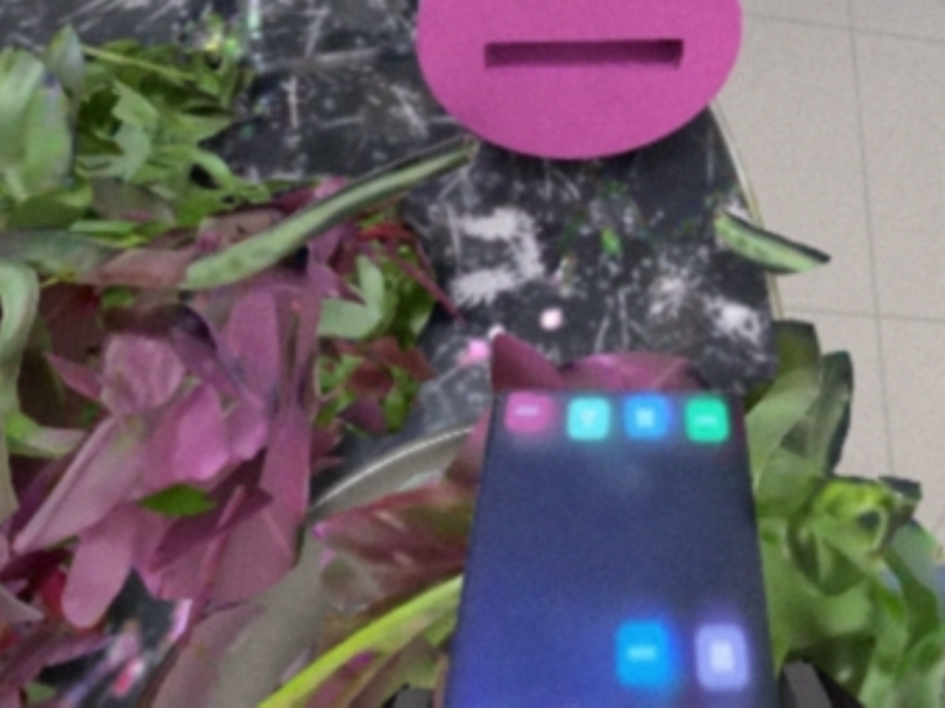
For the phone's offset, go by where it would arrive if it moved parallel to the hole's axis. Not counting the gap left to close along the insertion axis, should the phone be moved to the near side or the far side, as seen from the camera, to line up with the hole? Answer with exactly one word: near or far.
near

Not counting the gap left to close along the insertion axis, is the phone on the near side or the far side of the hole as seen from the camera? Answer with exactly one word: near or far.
far

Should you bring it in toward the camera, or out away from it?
In toward the camera

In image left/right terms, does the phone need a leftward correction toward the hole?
No

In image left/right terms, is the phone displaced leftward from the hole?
Yes

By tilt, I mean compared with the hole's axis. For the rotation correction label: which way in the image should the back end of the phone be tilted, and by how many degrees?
Right, 8°

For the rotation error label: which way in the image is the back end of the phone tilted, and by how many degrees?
Left, 8°

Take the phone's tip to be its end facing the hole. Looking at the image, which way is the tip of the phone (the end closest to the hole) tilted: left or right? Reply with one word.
right

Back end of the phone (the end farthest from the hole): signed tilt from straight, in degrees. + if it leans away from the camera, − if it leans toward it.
-7°

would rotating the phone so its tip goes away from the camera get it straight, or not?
no

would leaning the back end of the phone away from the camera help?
yes

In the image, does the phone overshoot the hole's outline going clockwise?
No.

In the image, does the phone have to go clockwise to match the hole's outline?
Yes.
